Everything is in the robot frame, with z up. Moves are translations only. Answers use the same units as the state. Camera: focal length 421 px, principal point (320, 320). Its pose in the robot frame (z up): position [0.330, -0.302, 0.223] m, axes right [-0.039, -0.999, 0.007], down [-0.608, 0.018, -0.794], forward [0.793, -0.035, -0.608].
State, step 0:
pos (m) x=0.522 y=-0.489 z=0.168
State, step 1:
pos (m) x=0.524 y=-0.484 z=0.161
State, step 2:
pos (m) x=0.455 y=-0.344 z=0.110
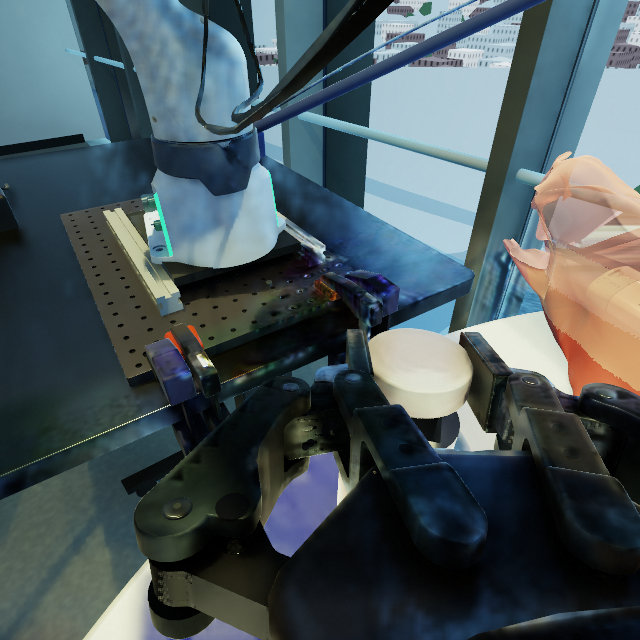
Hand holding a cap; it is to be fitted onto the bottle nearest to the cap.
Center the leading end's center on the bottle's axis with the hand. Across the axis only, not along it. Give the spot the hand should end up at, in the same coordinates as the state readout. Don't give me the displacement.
x=0.450 y=-0.345 z=0.110
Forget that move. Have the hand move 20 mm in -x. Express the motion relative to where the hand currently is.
x=-0.020 y=0.000 z=0.000
